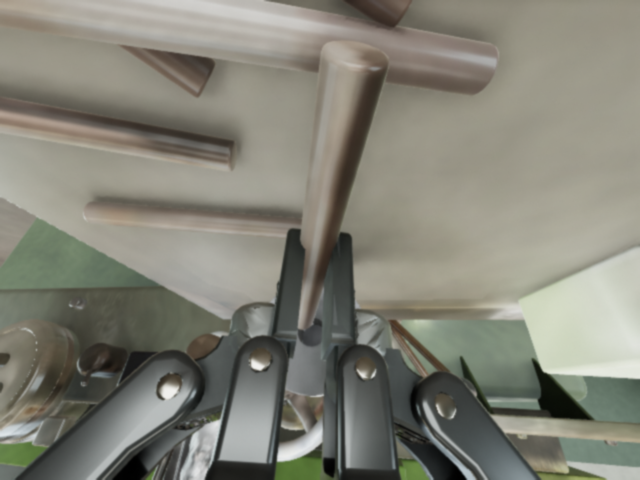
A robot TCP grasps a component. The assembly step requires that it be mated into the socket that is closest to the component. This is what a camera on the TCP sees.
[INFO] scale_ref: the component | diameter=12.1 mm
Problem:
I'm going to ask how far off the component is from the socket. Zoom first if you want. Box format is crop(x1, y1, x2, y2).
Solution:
crop(240, 270, 340, 370)
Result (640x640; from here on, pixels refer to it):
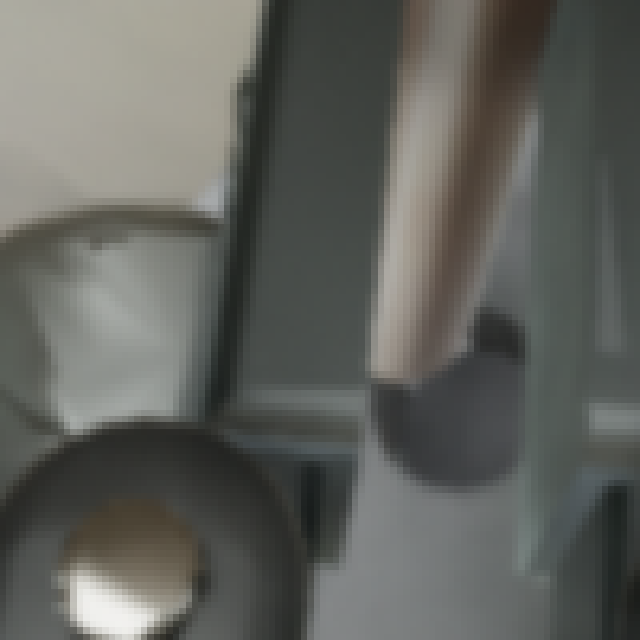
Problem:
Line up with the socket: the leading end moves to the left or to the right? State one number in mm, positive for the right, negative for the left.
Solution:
4
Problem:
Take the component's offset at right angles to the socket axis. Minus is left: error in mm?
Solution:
-4 mm
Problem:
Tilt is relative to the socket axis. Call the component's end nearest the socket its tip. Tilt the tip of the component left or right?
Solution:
Right
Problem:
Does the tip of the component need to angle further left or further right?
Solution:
Further right
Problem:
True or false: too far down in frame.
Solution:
False
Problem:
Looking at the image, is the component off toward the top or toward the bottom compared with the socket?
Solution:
It's off toward the top of the image.
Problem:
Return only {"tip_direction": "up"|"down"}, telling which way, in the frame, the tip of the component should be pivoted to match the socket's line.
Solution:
{"tip_direction": "up"}
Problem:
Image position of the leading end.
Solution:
(399, 314)
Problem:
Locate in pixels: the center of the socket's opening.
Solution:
(458, 394)
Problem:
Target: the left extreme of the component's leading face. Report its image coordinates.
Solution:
(326, 310)
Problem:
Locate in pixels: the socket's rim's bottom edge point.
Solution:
(457, 491)
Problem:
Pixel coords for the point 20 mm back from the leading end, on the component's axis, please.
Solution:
(418, 217)
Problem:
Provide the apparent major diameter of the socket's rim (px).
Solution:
189
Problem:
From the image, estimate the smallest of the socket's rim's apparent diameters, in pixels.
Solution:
178
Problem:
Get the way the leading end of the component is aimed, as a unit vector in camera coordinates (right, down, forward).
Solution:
[-0.13, 0.60, 0.79]
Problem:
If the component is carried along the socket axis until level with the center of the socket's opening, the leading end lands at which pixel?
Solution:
(416, 346)
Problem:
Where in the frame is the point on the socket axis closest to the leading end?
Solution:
(443, 365)
